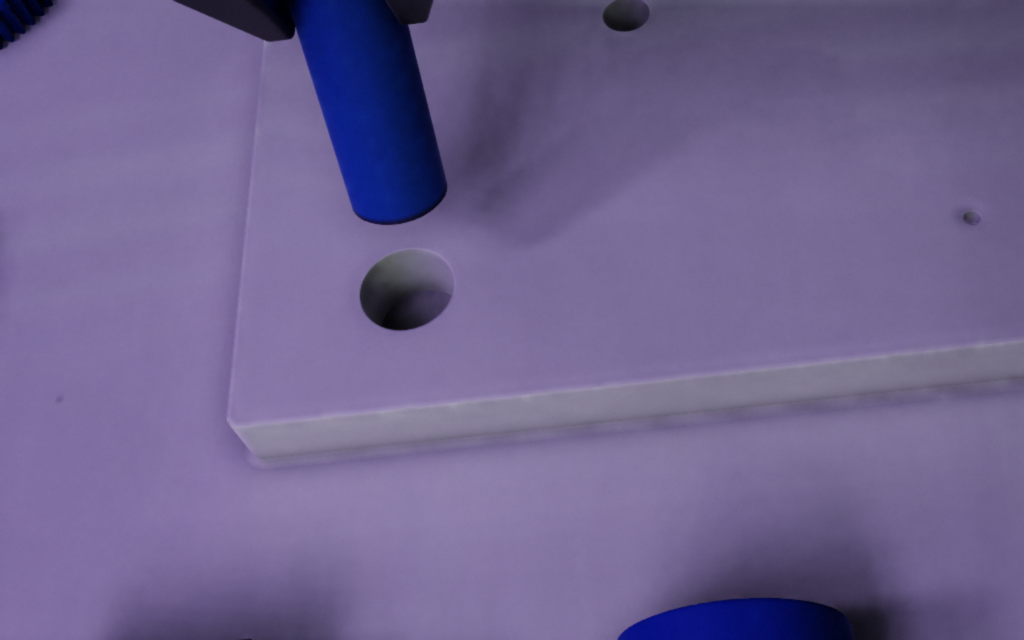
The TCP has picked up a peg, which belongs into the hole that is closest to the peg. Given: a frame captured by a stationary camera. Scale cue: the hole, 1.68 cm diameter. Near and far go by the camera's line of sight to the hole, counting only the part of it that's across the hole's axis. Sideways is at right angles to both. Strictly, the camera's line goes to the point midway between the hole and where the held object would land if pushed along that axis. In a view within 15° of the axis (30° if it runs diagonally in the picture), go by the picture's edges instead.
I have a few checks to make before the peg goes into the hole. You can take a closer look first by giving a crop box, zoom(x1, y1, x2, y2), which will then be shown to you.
zoom(130, 20, 650, 540)
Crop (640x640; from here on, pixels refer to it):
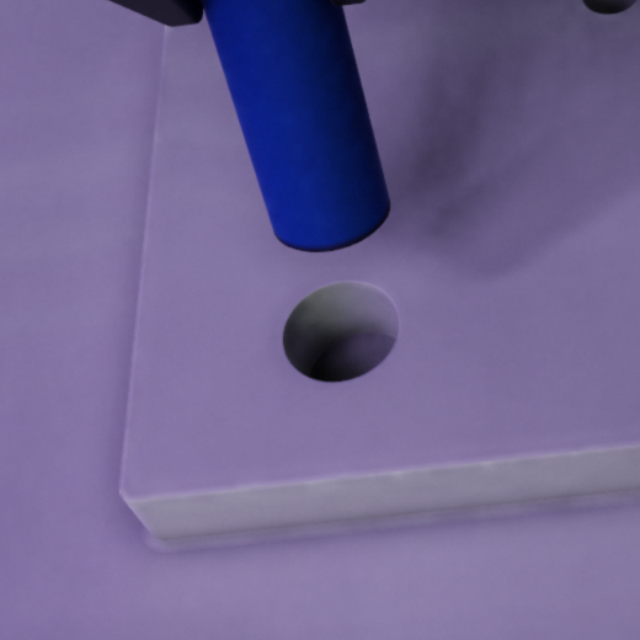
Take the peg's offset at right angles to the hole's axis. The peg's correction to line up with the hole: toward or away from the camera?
Toward
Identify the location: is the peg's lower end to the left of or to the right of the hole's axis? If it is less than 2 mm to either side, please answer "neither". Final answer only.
right
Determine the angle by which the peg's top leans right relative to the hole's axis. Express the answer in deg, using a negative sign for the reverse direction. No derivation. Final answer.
5
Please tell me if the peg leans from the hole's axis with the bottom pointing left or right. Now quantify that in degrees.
left, 5°
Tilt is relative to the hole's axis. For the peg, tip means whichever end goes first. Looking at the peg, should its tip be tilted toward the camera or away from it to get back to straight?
away
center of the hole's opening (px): (340, 330)
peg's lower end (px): (332, 217)
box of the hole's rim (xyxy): [283, 282, 397, 381]
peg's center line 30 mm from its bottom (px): (276, 18)
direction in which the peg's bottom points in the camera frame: [0.16, 0.74, 0.66]
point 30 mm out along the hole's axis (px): (284, 201)
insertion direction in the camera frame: [0.16, 0.52, 0.84]
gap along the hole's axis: 18.6 mm
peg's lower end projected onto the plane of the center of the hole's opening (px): (363, 294)
